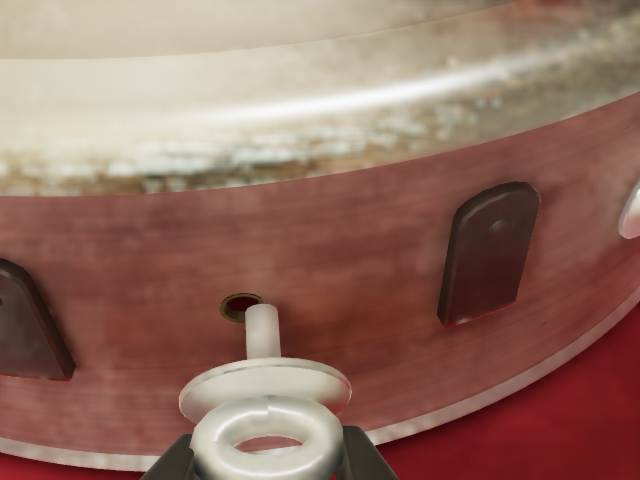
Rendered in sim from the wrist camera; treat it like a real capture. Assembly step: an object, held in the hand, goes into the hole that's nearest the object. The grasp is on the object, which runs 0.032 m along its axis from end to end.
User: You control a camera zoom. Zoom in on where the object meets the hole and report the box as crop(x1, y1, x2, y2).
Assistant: crop(120, 230, 370, 480)
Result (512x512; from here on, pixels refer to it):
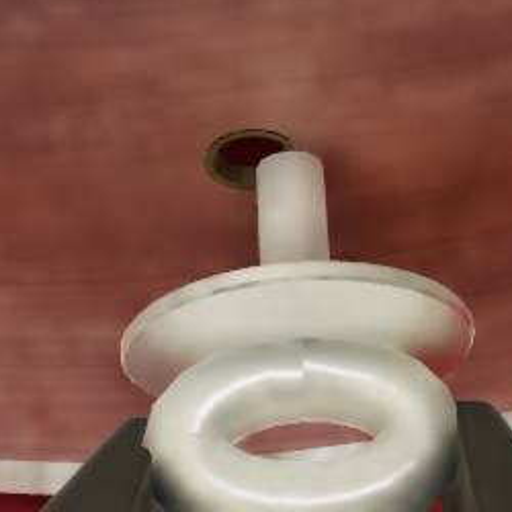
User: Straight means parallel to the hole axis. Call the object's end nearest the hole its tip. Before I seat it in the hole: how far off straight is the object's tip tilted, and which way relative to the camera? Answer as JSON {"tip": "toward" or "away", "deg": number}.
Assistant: {"tip": "toward", "deg": 8}
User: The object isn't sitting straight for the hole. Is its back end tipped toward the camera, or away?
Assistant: Away
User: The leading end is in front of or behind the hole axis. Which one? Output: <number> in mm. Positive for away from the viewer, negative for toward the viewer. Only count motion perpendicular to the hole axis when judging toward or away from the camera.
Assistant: 0.4
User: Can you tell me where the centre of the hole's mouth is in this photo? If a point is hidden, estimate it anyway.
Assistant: [251, 162]
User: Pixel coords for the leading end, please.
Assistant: [289, 167]
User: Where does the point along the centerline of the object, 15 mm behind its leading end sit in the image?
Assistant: [298, 335]
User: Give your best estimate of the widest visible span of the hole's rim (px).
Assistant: 74 px
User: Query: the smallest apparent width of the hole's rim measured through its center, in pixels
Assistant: 45 px
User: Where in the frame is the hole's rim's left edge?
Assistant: [213, 165]
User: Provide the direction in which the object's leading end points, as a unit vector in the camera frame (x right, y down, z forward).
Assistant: [-0.10, -0.81, 0.58]
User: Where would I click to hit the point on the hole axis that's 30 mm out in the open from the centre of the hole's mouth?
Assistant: [269, 503]
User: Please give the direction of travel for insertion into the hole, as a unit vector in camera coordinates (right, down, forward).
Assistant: [-0.12, -0.72, 0.68]
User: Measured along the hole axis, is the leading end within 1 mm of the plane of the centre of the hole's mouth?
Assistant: Yes
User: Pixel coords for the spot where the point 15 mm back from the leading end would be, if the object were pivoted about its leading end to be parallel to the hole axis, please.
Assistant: [301, 322]
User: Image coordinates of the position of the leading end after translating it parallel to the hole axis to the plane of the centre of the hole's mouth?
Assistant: [289, 162]
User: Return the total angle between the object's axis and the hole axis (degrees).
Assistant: 8°
